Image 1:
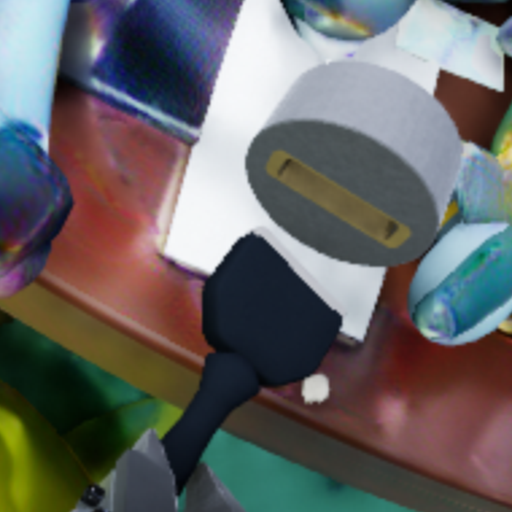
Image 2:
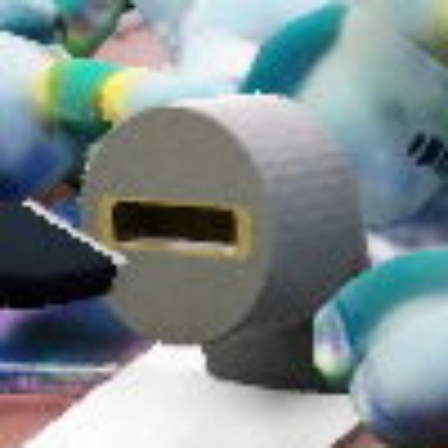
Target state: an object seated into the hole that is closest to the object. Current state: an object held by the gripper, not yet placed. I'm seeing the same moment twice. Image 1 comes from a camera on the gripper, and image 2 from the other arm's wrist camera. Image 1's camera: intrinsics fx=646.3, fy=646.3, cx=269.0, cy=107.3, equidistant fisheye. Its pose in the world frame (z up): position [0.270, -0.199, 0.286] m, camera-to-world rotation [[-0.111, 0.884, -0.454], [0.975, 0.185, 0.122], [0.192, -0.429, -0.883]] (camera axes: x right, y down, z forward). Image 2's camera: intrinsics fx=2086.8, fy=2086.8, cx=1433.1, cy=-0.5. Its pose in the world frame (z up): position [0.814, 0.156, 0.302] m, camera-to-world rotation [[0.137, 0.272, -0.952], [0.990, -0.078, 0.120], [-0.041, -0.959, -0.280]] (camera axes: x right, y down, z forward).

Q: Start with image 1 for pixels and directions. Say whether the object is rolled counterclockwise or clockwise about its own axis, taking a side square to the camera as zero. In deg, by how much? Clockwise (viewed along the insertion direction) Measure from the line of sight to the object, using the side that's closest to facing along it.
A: Clockwise, 25 degrees
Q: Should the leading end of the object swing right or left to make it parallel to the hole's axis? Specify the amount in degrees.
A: Left, 4 degrees
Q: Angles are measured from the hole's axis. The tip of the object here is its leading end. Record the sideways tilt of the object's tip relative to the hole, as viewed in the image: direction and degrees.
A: Right, 4°
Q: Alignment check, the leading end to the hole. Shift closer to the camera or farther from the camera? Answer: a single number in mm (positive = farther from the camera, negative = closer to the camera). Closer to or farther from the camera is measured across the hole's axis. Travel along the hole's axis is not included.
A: 0
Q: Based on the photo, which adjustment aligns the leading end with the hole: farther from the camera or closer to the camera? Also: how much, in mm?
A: 0 mm
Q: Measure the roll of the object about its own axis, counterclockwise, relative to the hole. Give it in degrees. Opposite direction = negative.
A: -21
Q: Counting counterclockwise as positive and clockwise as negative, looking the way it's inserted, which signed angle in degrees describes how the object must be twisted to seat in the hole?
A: 21°
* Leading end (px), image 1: (299, 271)
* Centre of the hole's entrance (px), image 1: (337, 200)
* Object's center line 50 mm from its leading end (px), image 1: (214, 396)
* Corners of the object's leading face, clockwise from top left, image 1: (247, 228), (263, 223), (349, 311), (332, 314)
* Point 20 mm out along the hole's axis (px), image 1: (314, 243)
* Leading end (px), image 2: (75, 244)
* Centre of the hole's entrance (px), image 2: (174, 226)
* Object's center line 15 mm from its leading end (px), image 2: (23, 253)
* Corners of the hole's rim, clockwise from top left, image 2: (112, 200), (236, 209), (237, 253), (112, 243)
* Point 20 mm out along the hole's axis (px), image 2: (114, 237)
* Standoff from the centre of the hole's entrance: 32 mm
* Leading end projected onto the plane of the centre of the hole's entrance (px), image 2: (173, 226)
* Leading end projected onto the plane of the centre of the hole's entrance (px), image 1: (337, 200)
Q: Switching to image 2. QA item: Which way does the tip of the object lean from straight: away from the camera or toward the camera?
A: The tip leans 4° toward the camera.
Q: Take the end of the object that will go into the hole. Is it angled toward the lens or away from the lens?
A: Toward the lens
